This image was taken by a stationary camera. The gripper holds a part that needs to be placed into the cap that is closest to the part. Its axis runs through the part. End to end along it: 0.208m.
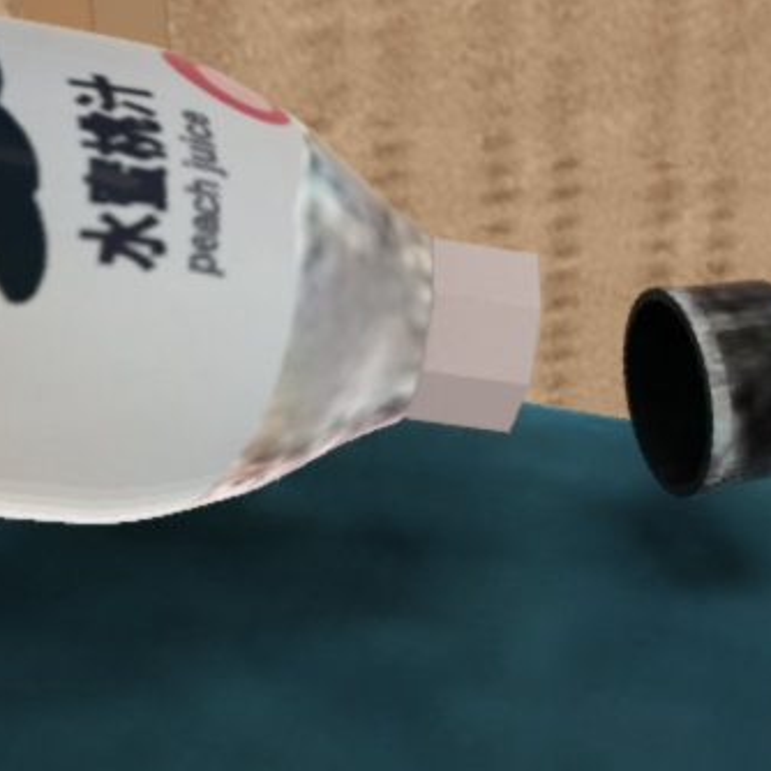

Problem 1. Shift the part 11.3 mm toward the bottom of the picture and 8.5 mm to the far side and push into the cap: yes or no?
No. Swing the part's rear end 16° toward the bottom of the picture and 5° to the near side, pivoting on its leading end. Then make that move, and slide it straight in.
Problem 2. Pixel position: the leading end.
(515, 340)
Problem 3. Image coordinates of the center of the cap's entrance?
(666, 393)
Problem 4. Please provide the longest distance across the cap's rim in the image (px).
188 px
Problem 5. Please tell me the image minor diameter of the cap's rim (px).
75 px
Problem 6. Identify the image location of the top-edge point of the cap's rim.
(651, 298)
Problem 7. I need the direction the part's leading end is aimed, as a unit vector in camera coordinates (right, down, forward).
[0.96, 0.14, 0.26]
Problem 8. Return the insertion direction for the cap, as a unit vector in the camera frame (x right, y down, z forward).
[0.92, -0.14, 0.36]
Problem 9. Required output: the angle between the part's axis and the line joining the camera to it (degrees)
77°
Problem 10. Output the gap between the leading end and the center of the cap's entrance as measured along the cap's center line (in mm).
26.2 mm
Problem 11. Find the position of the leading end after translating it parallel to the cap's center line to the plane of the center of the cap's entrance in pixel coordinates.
(676, 316)
